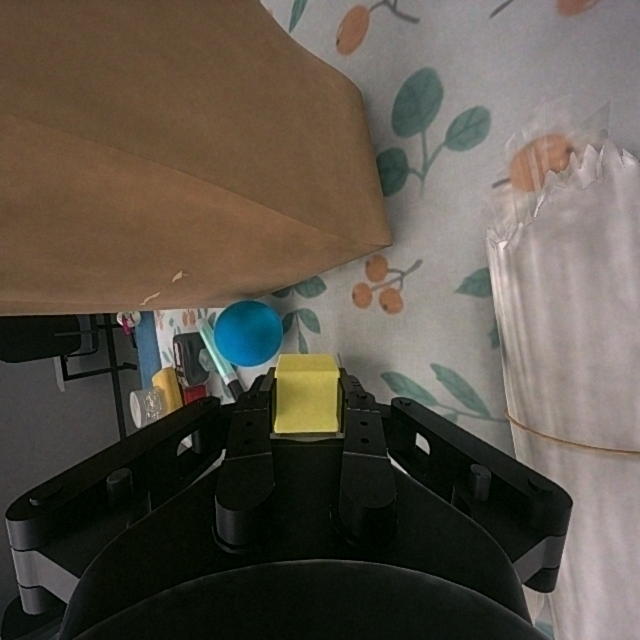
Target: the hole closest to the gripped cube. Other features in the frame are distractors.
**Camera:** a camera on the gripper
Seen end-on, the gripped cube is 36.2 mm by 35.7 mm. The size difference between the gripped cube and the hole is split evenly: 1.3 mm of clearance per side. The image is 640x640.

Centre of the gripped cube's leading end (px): [306, 416]
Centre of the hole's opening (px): [306, 420]
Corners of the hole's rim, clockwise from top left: [282, 407], [331, 407], [336, 437], [275, 437]
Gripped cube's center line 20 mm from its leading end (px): [306, 386]
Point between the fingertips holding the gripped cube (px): [307, 385]
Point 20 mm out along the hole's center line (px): [307, 394]
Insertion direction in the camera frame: [-0.03, 0.99, 0.14]
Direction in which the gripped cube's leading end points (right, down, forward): [-0.02, 0.99, 0.14]
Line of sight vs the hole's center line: 59.1°
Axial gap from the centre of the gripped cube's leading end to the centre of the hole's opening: 13.0 mm
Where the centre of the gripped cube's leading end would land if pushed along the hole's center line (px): [305, 435]
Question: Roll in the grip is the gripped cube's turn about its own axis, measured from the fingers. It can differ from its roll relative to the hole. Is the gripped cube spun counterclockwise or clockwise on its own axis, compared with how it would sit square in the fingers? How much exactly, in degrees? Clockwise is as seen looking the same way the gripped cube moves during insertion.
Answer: 1.8° counterclockwise
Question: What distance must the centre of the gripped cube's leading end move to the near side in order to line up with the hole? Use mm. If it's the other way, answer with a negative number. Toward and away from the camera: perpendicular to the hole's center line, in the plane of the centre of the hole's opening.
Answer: -17.0
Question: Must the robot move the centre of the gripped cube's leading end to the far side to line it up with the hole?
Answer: Yes
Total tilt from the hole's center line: 0.4°
